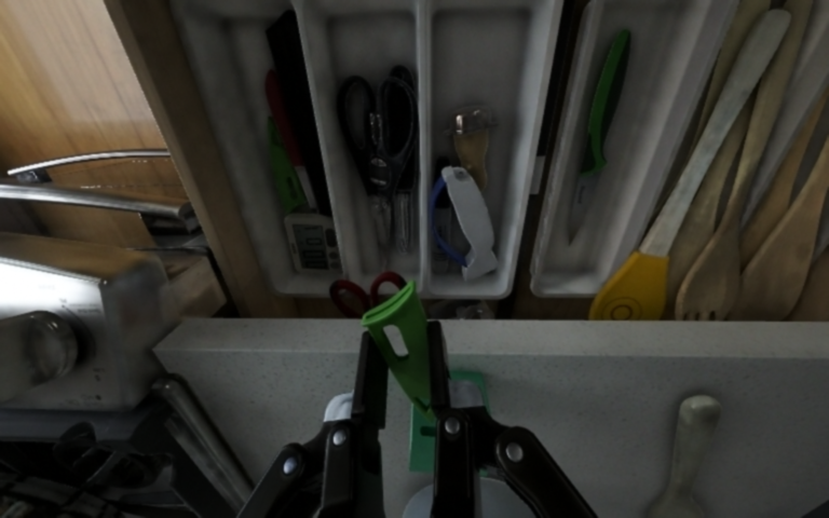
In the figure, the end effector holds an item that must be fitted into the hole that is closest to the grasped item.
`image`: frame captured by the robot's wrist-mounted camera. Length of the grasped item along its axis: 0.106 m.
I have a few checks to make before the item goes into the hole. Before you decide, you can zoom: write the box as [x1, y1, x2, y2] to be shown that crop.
[370, 360, 500, 490]
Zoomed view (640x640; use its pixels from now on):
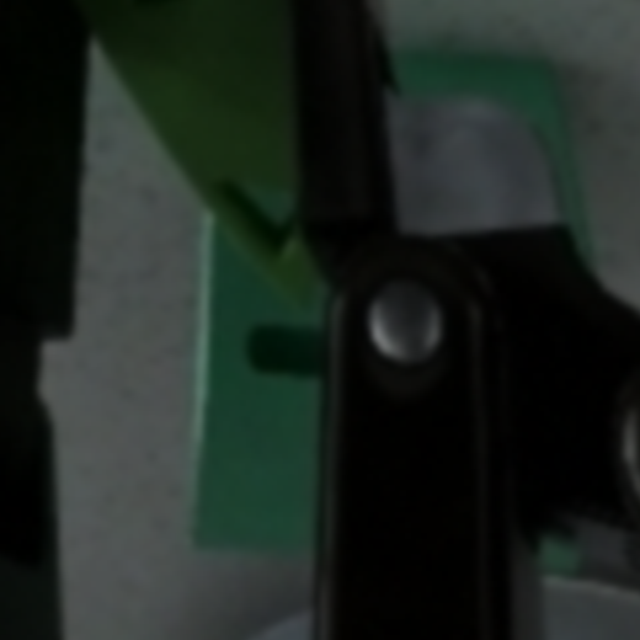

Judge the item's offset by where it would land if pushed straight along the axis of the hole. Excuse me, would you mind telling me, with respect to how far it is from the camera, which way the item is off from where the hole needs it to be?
Too near the camera

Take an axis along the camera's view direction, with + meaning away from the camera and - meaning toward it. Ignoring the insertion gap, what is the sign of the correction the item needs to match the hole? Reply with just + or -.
+

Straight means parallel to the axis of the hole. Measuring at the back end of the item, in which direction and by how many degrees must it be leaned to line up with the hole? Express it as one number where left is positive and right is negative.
-13°

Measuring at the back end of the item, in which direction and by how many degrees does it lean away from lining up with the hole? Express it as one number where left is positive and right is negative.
+13°

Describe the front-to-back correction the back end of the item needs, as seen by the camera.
Leaning away from the camera

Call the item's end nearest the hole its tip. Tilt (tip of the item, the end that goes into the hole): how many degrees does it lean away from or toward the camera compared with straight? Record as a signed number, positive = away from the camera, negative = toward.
6°
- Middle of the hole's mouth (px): (305,351)
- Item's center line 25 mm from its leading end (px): (269,183)
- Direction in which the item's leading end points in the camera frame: [0.19, 0.83, 0.53]
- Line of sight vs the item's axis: 28 degrees
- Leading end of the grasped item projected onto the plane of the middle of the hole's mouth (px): (291,377)
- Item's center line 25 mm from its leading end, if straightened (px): (321,169)
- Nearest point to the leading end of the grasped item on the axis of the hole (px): (317,270)
